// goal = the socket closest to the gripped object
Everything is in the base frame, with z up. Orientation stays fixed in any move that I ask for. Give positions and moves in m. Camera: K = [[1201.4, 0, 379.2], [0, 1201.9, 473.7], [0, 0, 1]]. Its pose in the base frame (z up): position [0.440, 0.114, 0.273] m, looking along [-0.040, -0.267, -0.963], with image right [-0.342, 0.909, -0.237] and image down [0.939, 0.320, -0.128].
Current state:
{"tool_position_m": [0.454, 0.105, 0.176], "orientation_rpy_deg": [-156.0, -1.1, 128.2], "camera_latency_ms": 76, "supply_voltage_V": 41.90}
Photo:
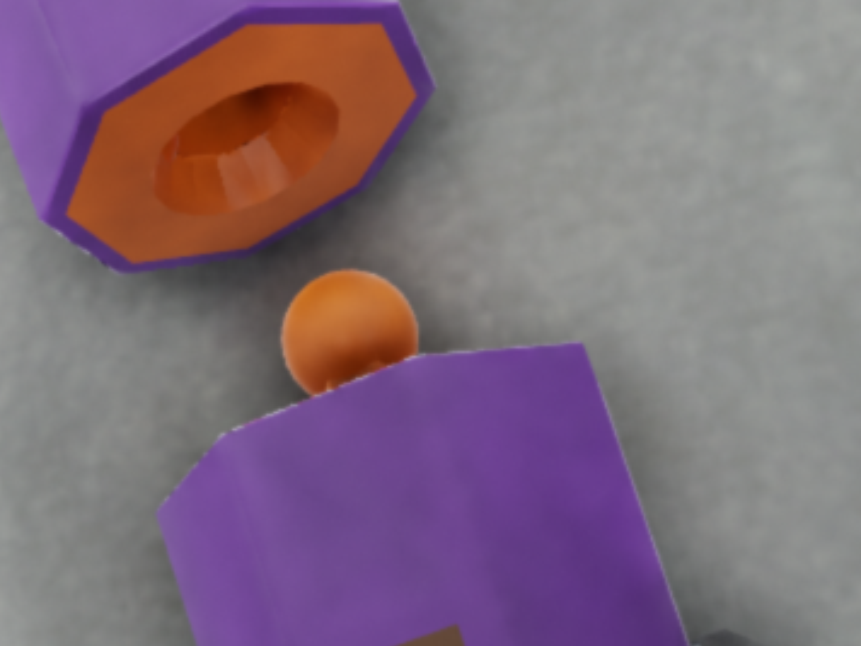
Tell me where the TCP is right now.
[0.454, 0.105, 0.176]

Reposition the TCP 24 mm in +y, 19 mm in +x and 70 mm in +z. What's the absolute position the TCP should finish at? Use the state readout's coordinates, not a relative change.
[0.473, 0.129, 0.246]

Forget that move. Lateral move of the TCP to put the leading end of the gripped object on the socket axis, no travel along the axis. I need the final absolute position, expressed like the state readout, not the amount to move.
[0.455, 0.104, 0.175]
